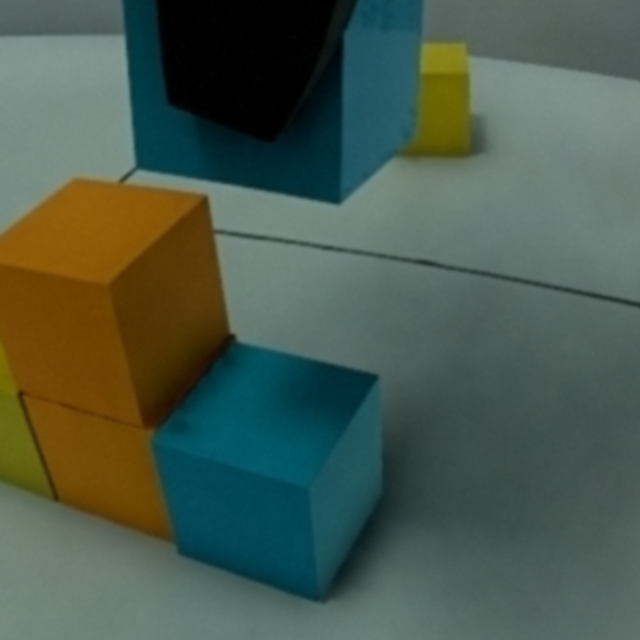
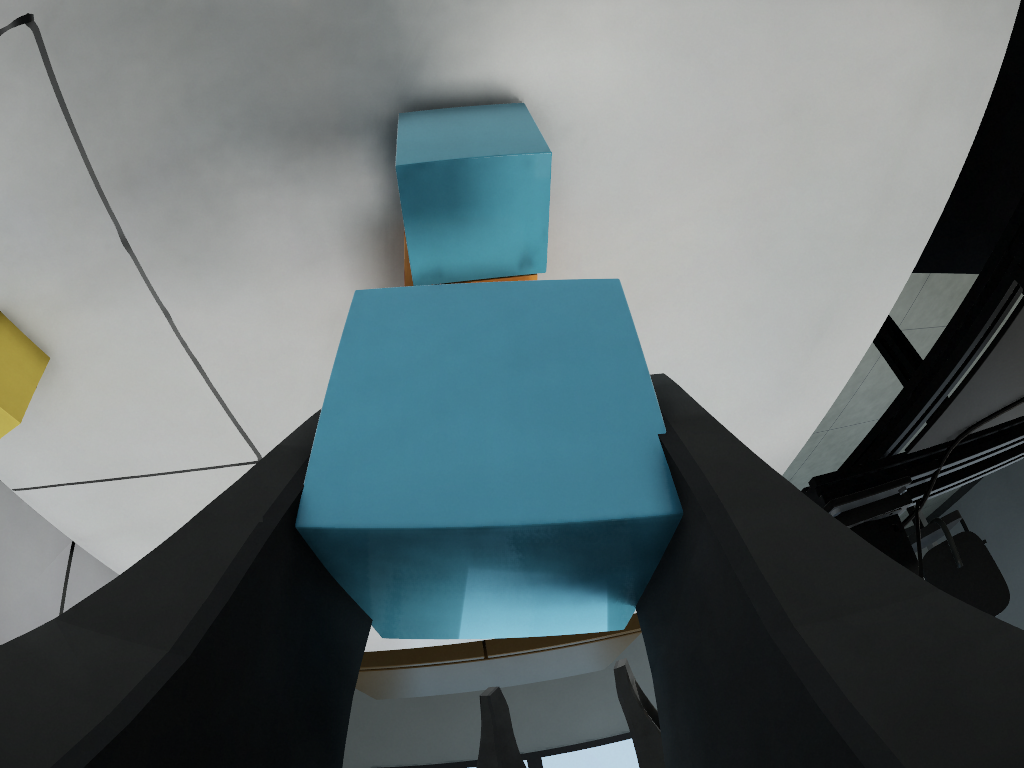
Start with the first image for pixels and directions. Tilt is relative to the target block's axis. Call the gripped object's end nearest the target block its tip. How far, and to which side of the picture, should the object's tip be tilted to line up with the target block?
6° to the right
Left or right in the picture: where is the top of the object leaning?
Right
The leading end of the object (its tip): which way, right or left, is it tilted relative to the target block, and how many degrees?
Left, 6°
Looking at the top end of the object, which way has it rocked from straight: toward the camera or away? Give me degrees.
Away from the camera, 4°
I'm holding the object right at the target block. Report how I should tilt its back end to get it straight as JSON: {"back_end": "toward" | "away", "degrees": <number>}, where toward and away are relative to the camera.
{"back_end": "toward", "degrees": 4}
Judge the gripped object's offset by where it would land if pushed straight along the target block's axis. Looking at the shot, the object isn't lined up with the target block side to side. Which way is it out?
Right
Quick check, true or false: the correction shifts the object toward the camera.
False
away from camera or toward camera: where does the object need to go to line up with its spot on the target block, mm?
away from camera, 1.0 mm
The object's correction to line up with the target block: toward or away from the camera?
Away
